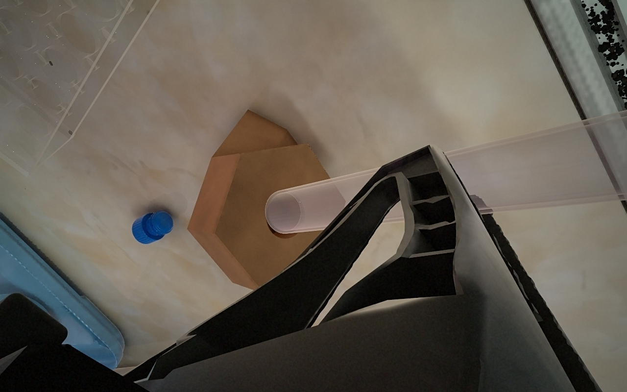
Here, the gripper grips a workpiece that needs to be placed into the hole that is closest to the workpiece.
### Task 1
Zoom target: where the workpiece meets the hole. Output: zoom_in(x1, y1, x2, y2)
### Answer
zoom_in(210, 110, 380, 280)
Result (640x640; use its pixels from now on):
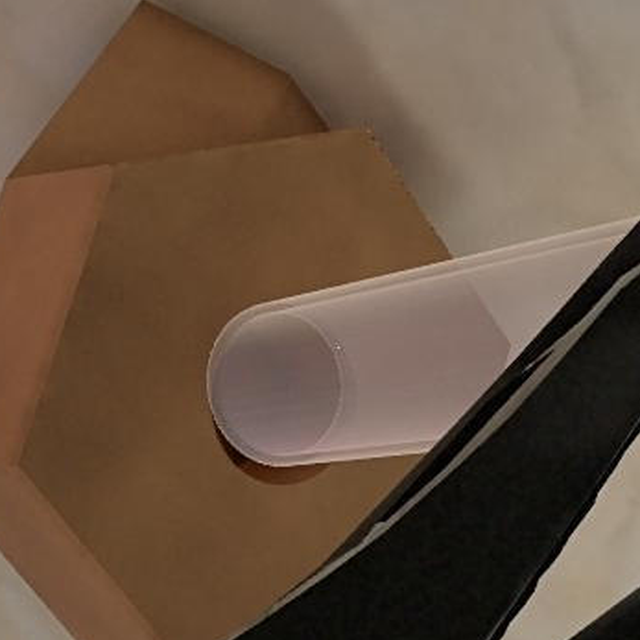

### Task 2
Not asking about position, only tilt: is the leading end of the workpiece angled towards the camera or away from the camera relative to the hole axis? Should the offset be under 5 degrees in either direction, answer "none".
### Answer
none

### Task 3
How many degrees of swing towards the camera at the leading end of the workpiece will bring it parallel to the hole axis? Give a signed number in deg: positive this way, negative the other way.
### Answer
2

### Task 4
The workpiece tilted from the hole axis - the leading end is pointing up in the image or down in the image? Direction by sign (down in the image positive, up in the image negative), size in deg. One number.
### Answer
7

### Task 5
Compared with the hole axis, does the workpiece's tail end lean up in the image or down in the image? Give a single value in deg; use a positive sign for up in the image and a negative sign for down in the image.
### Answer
7

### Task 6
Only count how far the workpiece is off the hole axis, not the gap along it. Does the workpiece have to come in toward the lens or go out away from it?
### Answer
out

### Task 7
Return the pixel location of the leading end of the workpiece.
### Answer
(278, 384)

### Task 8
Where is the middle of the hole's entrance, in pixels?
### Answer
(286, 399)

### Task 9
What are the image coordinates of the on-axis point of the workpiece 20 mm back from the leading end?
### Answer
(398, 364)

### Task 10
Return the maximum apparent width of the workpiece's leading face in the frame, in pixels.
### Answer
164

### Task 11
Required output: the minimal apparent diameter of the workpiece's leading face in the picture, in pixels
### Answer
141

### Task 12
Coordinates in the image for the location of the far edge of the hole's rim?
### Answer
(356, 404)

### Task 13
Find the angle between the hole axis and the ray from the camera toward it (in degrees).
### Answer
32

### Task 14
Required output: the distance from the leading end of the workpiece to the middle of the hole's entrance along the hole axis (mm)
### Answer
3

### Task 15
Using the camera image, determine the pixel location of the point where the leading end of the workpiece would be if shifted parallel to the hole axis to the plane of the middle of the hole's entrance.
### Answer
(263, 383)
